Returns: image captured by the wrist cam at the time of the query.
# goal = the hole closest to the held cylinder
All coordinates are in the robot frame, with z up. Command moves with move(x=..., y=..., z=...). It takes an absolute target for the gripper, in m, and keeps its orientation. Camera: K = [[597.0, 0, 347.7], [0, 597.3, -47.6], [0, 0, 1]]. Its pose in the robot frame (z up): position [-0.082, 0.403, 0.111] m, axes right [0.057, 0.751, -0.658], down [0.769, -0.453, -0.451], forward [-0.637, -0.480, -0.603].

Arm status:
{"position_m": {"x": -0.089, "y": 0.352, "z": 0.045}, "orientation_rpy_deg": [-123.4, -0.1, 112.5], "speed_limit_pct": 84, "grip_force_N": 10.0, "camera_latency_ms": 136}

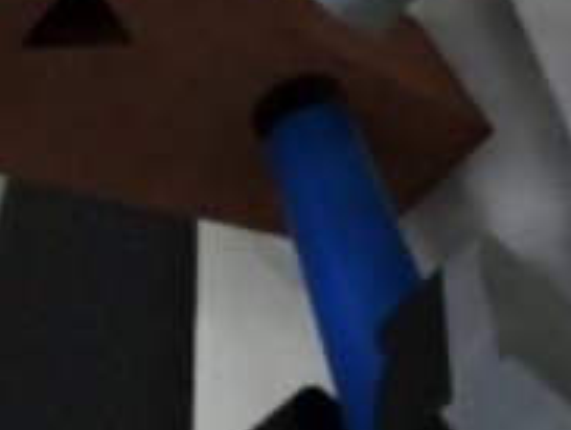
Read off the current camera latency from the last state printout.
136 ms
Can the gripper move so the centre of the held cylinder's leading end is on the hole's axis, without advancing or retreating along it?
move(x=-0.090, y=0.354, z=0.048)
